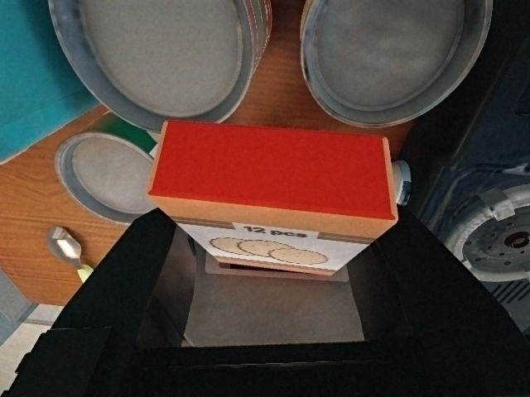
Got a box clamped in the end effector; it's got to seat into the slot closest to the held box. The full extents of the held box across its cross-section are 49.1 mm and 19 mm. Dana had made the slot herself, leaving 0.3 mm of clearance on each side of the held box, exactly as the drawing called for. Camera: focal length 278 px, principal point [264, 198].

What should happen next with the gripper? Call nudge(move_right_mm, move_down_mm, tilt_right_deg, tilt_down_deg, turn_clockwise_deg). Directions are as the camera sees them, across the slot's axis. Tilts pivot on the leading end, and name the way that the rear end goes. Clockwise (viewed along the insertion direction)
nudge(0.1, 0.4, 0, 0, -4)
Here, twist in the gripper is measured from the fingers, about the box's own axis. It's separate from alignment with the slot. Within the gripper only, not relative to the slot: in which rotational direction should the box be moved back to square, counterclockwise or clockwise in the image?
Counterclockwise
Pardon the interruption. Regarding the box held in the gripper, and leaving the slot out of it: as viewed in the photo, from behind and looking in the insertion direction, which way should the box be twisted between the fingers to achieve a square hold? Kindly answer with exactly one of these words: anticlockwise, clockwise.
anticlockwise
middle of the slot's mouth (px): [275, 248]
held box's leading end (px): [275, 246]
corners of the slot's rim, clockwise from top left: [222, 224], [332, 229], [334, 275], [216, 267]
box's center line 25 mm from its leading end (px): [273, 230]
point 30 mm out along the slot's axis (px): [273, 227]
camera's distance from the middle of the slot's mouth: 12.2 cm
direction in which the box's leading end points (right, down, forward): [0.05, 0.39, 0.92]
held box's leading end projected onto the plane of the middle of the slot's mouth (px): [275, 247]
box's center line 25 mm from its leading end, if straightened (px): [273, 229]
